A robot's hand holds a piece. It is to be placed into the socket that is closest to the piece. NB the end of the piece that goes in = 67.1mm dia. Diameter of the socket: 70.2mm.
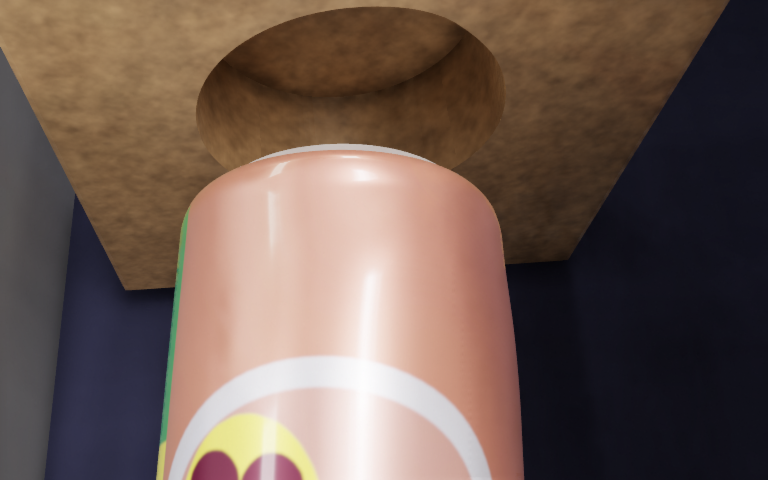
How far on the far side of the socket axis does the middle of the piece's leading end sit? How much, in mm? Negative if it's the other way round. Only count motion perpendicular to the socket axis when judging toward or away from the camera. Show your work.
Leading end at x=344, y=202, socket at x=353, y=118
Gap along the axis ≈ 22.5 mm
Pushed straight in, it lands at x=336, y=117
Its miss has a component of 2.6 px nearer to the camera
Scale that way ≈ 2.68 px/mm
Offset = 2.6 / 2.68 = 1.0 mm
Final answer: -1.0

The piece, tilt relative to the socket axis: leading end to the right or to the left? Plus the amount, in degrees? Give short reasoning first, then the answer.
Leading end at x=344, y=202
50 mm back along its center line: x=342, y=442
If it were straight, that would be at x=369, y=435
The difference has a component of 28.2 px to the left
At about 5.38 px/mm, that's 28.2 / 5.38 = 5.2 mm
Its rear end leans asin(5.2 / 50) = 6° that way, so its leading end points to the right
Final answer: Right, 6 degrees

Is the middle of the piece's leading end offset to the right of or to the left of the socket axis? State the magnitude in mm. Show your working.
Leading end at x=344, y=202, socket at x=353, y=118
Gap along the axis ≈ 22.5 mm
Pushed straight in, it lands at x=336, y=117
Its miss has a component of 17.4 px to the left
Scale that way ≈ 4.4 px/mm
Offset = 17.4 / 4.4 = 4.0 mm
Final answer: Left, 4.0 mm
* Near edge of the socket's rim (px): x=342, y=5
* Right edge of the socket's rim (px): x=506, y=102
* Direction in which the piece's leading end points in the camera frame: [-0.01, -0.92, 0.39]
